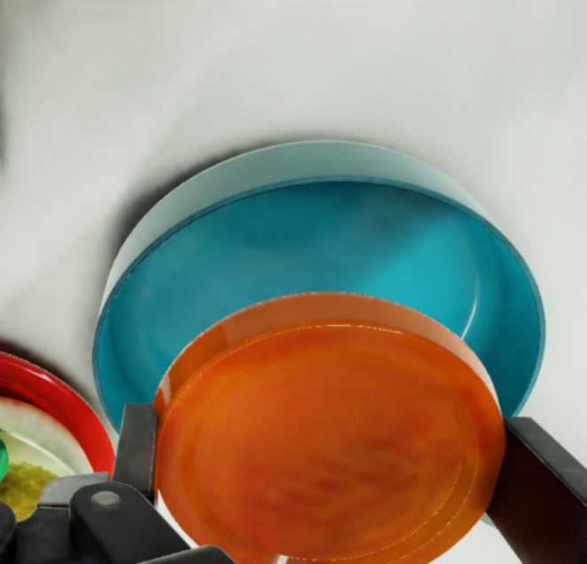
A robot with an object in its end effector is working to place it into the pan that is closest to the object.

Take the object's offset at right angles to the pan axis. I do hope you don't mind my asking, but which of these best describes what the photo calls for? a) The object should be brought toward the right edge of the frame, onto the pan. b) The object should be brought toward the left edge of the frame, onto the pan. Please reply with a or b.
a
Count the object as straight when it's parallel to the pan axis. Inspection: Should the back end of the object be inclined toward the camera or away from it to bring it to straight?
The back end should be inclined 4° away from the camera.
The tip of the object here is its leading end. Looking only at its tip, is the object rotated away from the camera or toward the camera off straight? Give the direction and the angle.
Away from the camera, 4°
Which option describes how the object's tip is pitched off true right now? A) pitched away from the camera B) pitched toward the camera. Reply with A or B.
A
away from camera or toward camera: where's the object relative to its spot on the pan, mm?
toward camera, 15 mm
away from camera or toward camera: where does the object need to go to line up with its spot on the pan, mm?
away from camera, 15 mm
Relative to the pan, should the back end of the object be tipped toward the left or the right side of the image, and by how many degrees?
Toward the left side, 2 degrees
